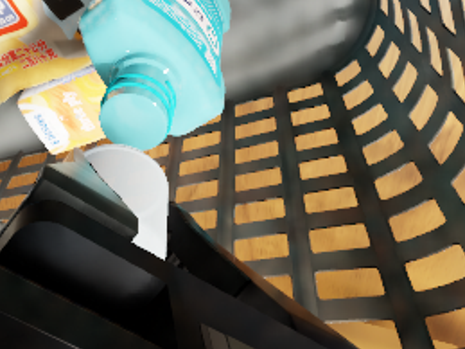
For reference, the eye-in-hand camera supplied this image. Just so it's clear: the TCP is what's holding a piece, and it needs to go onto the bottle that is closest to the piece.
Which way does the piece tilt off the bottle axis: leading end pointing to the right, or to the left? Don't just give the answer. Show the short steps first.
Leading end at (117, 178)
10 mm back along its center line: (114, 200)
If it were straight, that would be at (110, 199)
The difference has a component of 4.1 px to the right
At about 3.11 px/mm, that's 4.1 / 3.11 = 1.3 mm
Its rear end leans asin(1.3 / 10) = 7° that way, so its leading end points to the left
Answer: Left

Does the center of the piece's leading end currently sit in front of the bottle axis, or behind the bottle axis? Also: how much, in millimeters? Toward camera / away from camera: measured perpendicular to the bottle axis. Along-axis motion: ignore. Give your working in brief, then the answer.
Leading end at (117, 178), bottle at (131, 124)
Gap along the axis ≈ 23.8 mm
Pushed straight on, it lands at (130, 136)
Its miss has a component of 11.7 px away from the viewer
Scale that way ≈ 2.09 px/mm
Offset = 11.7 / 2.09 = 5.6 mm
Answer: Behind, 5.6 mm

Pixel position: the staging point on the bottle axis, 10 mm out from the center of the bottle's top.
(126, 141)
